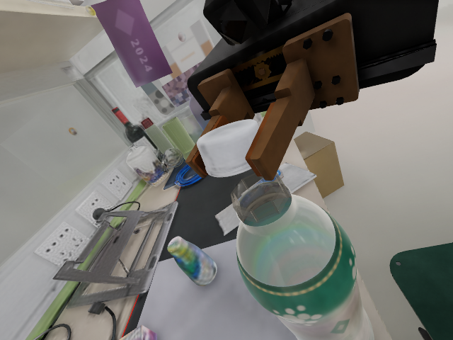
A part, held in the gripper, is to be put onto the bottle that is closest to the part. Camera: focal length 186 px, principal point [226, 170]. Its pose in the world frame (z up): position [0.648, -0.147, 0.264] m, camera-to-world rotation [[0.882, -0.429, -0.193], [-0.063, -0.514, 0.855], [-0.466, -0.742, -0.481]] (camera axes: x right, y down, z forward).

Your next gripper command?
Tilt the part's tail end 10° left and 6° closer to the camera, pivoting on its lower end. Move the part 1 mm right and 15 mm closer to the camera. Then push it straight on.
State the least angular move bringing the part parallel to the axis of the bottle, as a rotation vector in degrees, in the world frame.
[8, -9, 0]
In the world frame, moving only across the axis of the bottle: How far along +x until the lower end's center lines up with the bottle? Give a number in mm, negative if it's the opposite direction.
3
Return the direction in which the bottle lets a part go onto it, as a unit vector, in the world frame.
[0.00, 0.00, -1.00]
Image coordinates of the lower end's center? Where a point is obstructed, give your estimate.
[236, 161]
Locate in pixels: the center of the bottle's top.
[255, 189]
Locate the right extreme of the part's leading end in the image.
[265, 150]
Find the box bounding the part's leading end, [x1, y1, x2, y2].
[207, 147, 267, 177]
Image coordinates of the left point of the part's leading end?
[207, 172]
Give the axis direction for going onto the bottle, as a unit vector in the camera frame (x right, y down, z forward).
[0.47, 0.74, 0.48]
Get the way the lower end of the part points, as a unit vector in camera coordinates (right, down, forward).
[0.33, 0.86, 0.39]
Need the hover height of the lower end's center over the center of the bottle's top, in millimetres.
9 mm
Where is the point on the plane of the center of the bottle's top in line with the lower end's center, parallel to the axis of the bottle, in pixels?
[243, 174]
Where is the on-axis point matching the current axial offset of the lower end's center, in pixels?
[247, 174]
